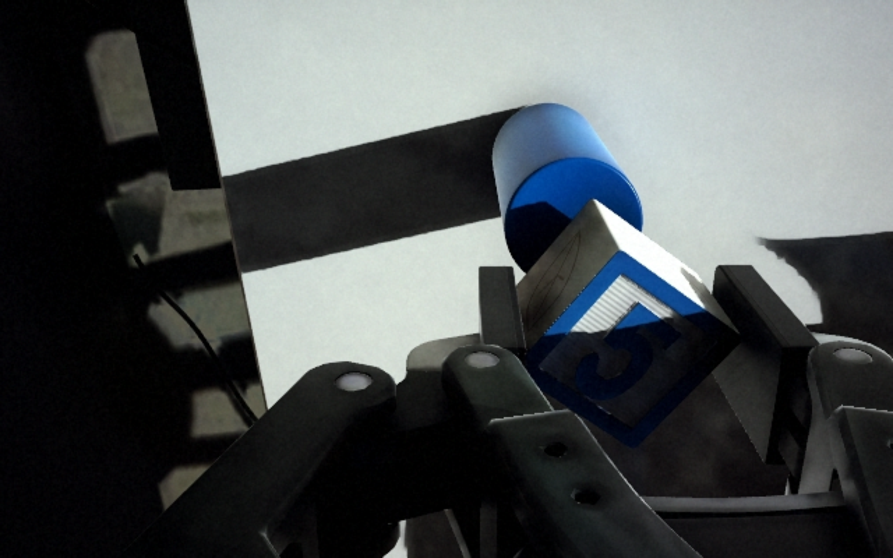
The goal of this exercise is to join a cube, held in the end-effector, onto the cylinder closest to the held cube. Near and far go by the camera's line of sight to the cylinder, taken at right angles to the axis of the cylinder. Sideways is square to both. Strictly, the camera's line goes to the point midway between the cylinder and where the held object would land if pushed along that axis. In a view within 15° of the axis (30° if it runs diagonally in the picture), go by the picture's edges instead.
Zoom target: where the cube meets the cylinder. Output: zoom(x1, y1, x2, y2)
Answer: zoom(380, 90, 750, 460)
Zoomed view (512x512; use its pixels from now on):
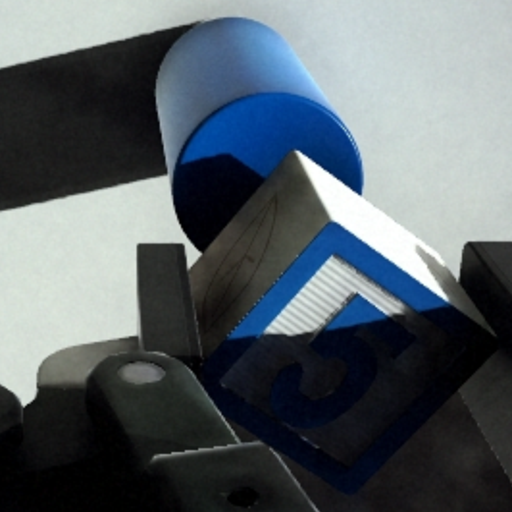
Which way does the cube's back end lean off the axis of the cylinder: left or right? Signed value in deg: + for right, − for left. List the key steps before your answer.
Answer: Leading end at [303, 274]
20 mm back along its center line: [326, 333]
If it were straight, that would be at [324, 332]
The difference has a component of 1.7 px right
At about 7.36 px/mm, that's 1.7 / 7.36 = 0.2 mm
Its back end leans asin(0.2 / 20) = 1° that way, so its leading end points left
Answer: 1
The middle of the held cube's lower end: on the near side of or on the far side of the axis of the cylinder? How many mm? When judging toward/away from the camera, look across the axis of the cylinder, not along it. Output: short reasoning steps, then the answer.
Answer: Leading end at [303, 274], cylinder at [267, 188]
Gap along the axis ≈ 5.3 mm
Pushed straight on, it lands at [297, 261]
Its miss has a component of 79.3 px to the far side
Scale that way ≈ 5.96 px/mm
Offset = 79.3 / 5.96 = 13.3 mm
Answer: 13.3 mm to the far side
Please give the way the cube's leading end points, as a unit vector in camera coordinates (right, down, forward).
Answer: [0.00, -0.39, 0.92]
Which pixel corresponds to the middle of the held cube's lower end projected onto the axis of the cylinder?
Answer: [272, 199]
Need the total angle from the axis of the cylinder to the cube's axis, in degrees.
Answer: 1
